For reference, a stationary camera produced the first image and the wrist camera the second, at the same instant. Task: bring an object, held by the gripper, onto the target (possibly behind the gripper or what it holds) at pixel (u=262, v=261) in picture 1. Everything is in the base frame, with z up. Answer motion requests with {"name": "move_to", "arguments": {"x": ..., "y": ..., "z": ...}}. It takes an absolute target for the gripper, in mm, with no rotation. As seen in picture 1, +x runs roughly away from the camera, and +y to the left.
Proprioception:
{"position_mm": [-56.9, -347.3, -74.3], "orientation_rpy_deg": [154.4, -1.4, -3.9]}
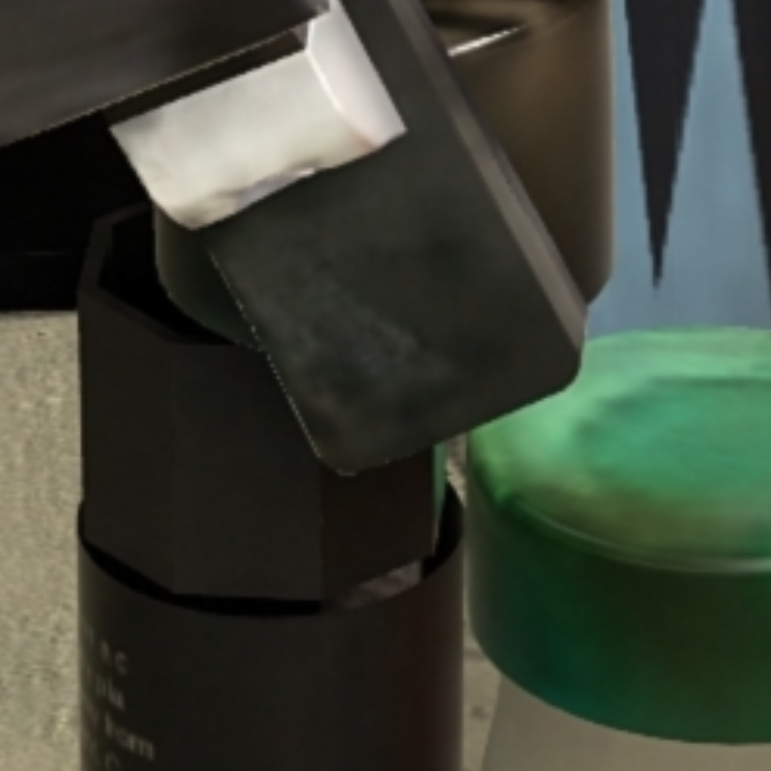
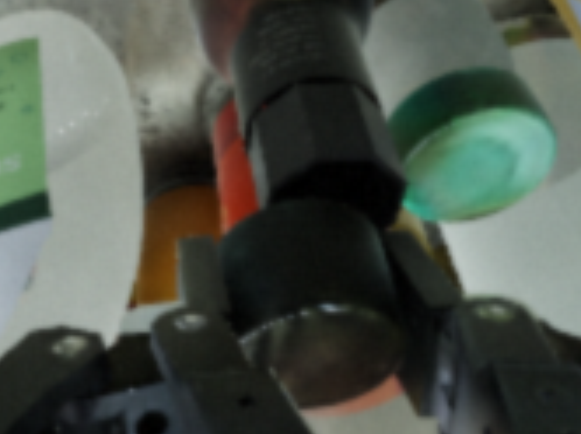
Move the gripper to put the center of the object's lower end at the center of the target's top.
{"name": "move_to", "arguments": {"x": -48.6, "y": -338.0, "z": -78.8}}

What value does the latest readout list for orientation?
[154.4, -1.4, -3.9]

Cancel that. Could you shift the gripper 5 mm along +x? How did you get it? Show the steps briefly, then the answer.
Now at [-56.9, -347.3, -74.3]
Move by [5.0, 0.0, 0.0]
x: -56.9 + 5.0 = -51.9
y: -347.3 + 0.0 = -347.3
z: -74.3 + 0.0 = -74.3
Answer: {"name": "move_to", "arguments": {"x": -51.9, "y": -347.3, "z": -74.3}}
